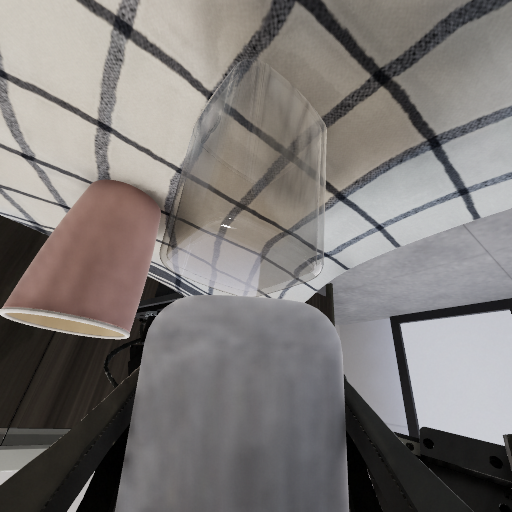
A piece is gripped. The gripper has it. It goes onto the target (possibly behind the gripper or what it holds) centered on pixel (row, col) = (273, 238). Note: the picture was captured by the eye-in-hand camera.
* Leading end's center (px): x=247, y=298
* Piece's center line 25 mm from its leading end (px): x=242, y=371
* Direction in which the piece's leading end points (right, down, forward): [0.06, -0.97, 0.21]
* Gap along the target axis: 12.1 mm
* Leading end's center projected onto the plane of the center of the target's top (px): x=251, y=269
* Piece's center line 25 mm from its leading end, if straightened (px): x=238, y=372
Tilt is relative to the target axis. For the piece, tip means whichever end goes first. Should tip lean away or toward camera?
away
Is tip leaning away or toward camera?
toward
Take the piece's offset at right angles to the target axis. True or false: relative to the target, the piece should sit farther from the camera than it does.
True
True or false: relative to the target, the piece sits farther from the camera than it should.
False
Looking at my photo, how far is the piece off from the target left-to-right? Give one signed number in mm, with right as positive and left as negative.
+4.9 mm
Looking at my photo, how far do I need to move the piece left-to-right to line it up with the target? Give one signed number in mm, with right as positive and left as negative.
-4.9 mm
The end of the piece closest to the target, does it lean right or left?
It leans left.
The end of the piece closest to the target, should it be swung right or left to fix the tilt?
It should be swung right.
